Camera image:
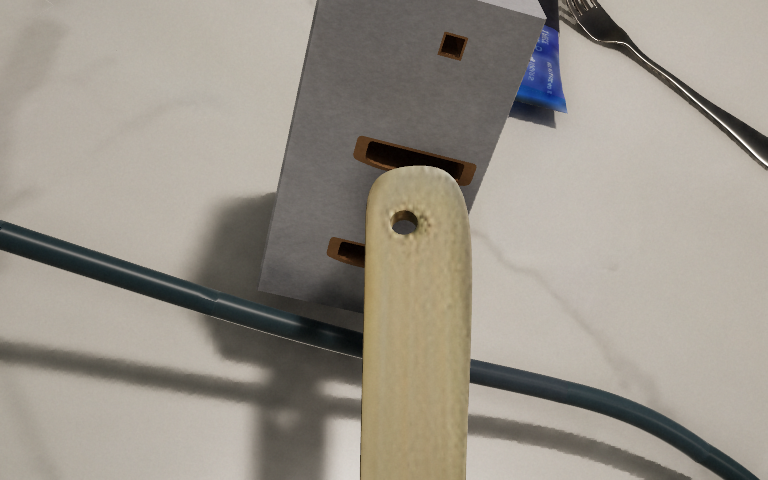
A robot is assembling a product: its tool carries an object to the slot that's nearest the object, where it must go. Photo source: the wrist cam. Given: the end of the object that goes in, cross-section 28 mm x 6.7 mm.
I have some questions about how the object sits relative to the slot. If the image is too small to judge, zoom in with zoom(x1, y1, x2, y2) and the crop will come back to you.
zoom(230, 40, 670, 480)
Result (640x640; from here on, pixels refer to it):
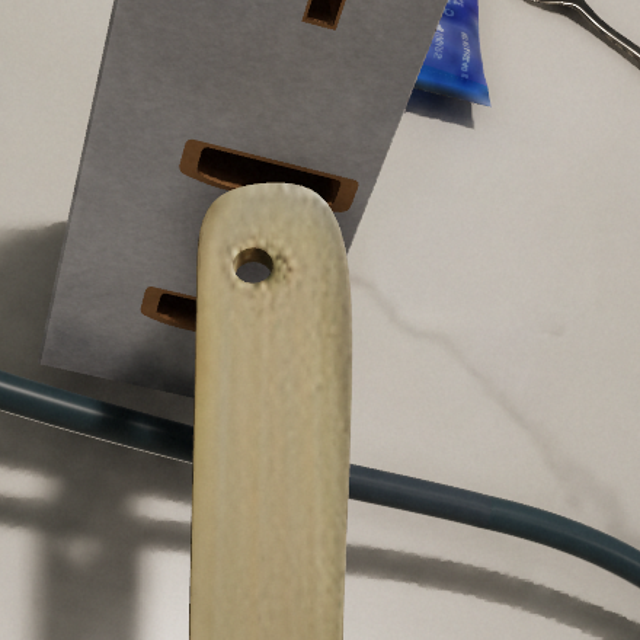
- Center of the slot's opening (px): (268, 179)
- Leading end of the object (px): (270, 188)
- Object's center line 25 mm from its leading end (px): (272, 307)
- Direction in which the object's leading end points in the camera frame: [0.01, -0.90, 0.44]
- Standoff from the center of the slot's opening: 8.2 mm
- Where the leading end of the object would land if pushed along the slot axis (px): (270, 168)
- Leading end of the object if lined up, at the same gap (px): (268, 200)
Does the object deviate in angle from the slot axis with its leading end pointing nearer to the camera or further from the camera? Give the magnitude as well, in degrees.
30° nearer
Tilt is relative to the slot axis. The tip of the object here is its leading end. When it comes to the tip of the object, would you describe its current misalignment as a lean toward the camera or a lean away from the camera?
Toward
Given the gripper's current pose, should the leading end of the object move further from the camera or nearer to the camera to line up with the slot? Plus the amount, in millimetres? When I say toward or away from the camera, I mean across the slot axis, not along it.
2.5 mm further
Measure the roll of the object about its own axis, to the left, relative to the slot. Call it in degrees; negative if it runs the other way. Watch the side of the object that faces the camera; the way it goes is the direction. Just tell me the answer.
16
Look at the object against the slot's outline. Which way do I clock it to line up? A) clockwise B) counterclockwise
A
